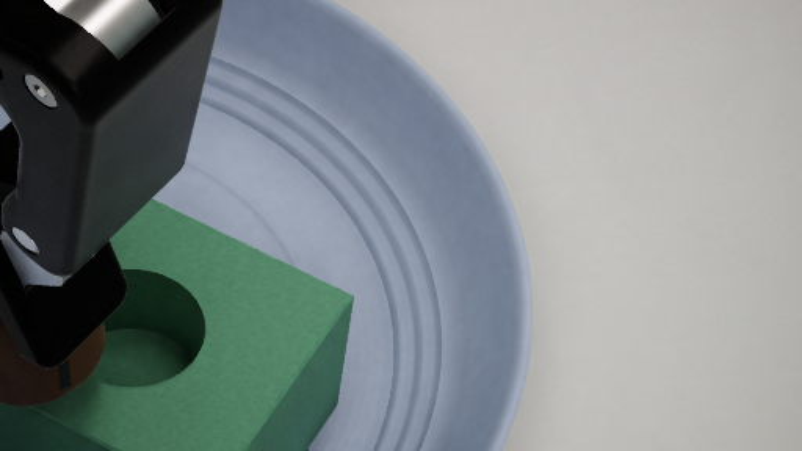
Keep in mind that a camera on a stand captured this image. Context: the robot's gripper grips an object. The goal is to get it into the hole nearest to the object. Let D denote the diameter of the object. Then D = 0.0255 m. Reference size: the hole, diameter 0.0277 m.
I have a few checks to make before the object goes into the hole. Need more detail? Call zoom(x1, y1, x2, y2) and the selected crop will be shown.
zoom(0, 151, 300, 451)
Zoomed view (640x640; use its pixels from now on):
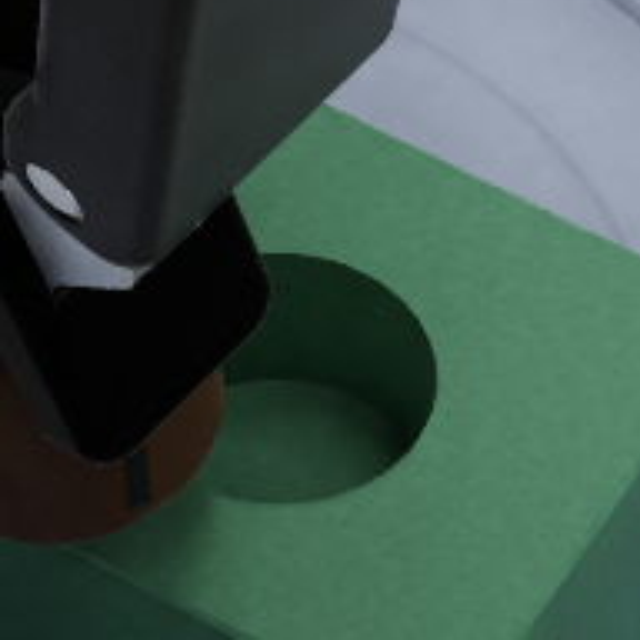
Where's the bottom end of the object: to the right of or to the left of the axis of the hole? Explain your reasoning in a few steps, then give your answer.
Leading end at [83, 436], hole at [279, 376]
Gap along the axis ≈ 5.2 mm
Pushed straight in, it lands at [84, 472]
Its miss has a component of 195.3 px left
Scale that way ≈ 11.63 px/mm
Offset = 195.3 / 11.63 = 16.8 mm
Answer: Left
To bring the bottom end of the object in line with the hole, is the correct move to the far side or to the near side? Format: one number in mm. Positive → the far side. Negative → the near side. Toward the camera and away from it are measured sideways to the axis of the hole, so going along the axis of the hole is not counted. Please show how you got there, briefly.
Leading end at [83, 436], hole at [279, 376]
Gap along the axis ≈ 5.2 mm
Pushed straight in, it lands at [84, 472]
Its miss has a component of 94.1 px to the near side
Scale that way ≈ 9.27 px/mm
Offset = 94.1 / 9.27 = 10.2 mm
Answer: +10.2
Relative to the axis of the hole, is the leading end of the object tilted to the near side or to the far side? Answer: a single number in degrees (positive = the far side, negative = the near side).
-5
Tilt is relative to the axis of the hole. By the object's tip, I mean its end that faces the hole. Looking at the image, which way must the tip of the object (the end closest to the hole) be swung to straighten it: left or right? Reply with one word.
left
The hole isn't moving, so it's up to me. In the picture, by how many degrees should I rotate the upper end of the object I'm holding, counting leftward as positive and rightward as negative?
-15°
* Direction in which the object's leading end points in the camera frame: [0.15, 0.68, 0.72]
